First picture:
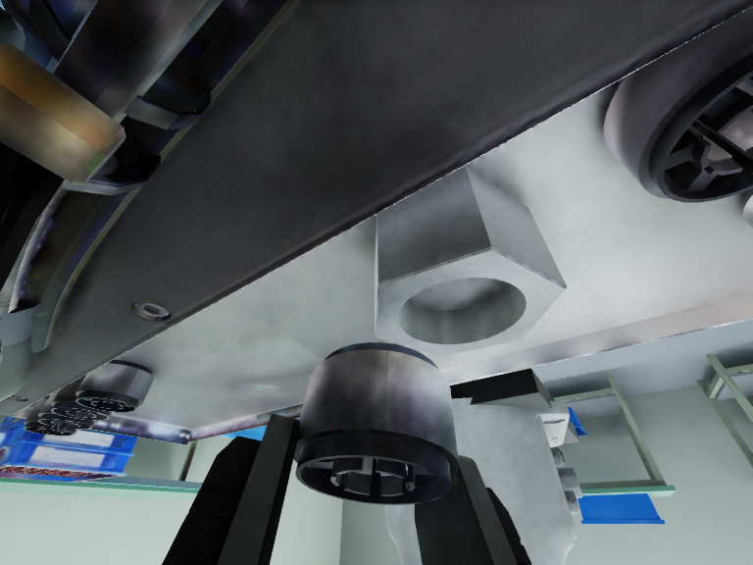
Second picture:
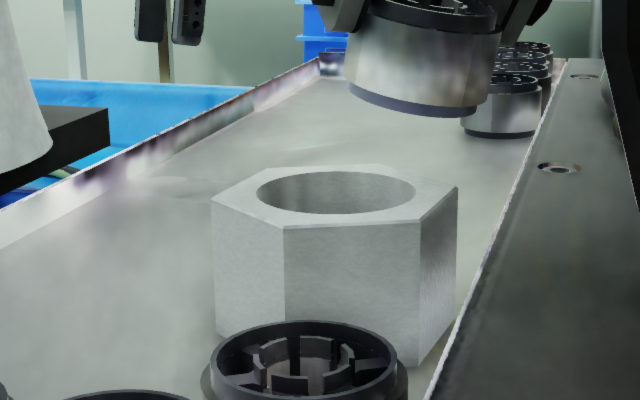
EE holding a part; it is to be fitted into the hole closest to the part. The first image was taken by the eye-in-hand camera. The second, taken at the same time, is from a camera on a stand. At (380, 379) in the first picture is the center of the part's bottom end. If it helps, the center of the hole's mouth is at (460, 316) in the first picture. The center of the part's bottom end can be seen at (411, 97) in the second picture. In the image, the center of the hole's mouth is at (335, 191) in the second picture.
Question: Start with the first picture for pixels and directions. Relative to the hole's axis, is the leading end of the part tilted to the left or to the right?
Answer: Right
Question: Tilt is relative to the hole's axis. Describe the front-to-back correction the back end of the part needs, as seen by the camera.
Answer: Leaning away from the camera
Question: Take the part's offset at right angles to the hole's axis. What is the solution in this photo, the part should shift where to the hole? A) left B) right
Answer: B
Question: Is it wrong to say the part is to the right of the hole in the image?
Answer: Yes
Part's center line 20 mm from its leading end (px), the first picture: (374, 462)
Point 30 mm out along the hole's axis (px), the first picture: (481, 421)
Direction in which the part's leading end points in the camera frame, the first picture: [0.08, -0.67, 0.74]
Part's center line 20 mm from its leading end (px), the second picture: (427, 16)
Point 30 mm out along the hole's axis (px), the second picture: (334, 64)
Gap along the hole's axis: 19.4 mm
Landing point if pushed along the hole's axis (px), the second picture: (410, 173)
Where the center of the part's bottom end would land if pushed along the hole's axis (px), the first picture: (379, 316)
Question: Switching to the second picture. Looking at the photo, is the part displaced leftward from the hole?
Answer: No
